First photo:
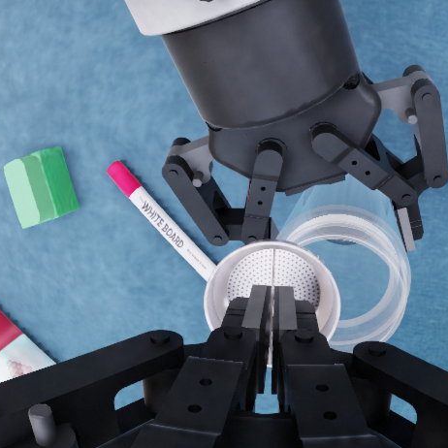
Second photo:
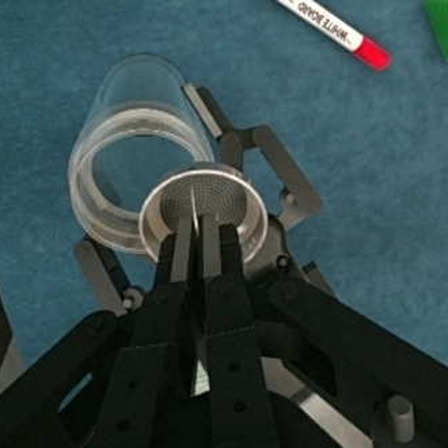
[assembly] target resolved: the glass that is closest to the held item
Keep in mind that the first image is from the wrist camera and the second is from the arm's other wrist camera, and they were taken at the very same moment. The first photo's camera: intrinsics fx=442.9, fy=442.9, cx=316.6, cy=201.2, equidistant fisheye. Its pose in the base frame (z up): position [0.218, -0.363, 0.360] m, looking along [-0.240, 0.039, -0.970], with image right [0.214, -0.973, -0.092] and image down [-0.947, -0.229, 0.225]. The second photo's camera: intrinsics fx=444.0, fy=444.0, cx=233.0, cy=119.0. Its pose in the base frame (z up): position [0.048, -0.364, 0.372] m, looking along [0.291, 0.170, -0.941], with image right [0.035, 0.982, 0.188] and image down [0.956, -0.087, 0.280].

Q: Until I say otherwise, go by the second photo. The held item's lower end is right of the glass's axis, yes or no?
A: Yes
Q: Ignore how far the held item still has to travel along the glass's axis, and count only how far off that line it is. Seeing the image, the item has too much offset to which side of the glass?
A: The right
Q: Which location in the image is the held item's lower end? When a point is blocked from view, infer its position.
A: (203, 206)
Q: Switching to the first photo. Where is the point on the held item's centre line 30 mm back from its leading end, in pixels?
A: (269, 325)
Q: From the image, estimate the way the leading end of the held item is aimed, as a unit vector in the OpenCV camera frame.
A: [-0.05, -0.16, 0.99]
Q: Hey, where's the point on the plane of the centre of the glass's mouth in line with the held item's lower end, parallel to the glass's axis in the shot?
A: (278, 281)
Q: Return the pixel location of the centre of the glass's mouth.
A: (334, 300)
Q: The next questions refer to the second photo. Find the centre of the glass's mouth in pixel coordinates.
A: (143, 193)
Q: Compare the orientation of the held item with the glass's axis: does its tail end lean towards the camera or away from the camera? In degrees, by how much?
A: Away, 5.5°
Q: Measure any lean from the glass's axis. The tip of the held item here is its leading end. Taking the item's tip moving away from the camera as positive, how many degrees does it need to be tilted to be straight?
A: 5.5°
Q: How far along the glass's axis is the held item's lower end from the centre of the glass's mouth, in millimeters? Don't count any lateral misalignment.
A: 12.9 mm
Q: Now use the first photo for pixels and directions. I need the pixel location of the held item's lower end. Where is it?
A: (273, 294)
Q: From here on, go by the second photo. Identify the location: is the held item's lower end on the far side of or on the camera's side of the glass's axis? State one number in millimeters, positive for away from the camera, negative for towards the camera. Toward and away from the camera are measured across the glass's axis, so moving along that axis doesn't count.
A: 3.9
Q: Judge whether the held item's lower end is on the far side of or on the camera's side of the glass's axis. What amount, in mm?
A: Far side, 3.9 mm
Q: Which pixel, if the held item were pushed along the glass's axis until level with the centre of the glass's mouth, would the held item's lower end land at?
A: (200, 192)
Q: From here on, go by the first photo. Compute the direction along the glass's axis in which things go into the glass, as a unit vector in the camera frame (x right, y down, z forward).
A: [0.09, -0.23, 0.97]
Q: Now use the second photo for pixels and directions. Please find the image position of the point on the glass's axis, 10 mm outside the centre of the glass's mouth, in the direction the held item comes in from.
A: (143, 204)
